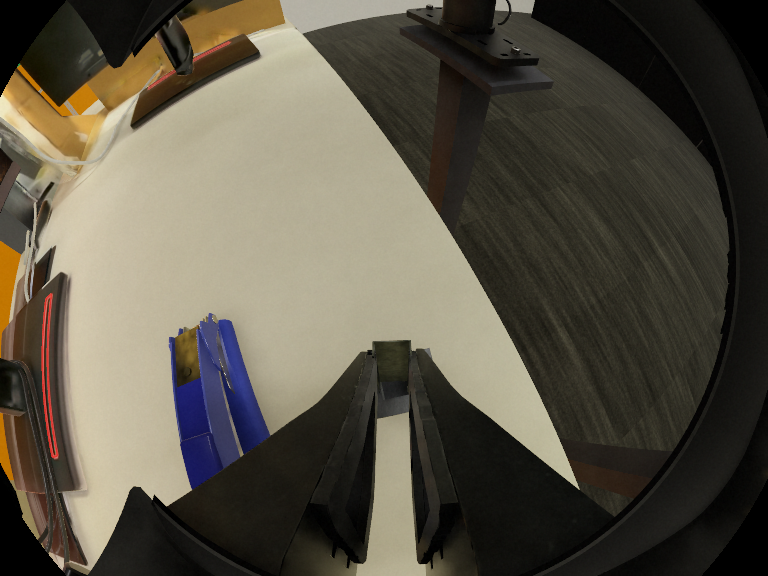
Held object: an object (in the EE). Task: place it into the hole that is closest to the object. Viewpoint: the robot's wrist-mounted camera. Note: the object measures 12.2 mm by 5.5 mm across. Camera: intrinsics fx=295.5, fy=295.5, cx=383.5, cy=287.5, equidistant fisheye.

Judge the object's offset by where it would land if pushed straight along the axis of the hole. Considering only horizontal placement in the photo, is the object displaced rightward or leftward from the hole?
It's displaced leftward.

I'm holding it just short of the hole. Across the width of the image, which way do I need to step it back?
To the right.

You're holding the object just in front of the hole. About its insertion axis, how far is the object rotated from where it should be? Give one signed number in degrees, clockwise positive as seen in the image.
+11°

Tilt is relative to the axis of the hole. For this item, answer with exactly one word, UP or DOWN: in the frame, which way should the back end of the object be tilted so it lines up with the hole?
DOWN

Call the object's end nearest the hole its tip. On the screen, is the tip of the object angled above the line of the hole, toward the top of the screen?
No
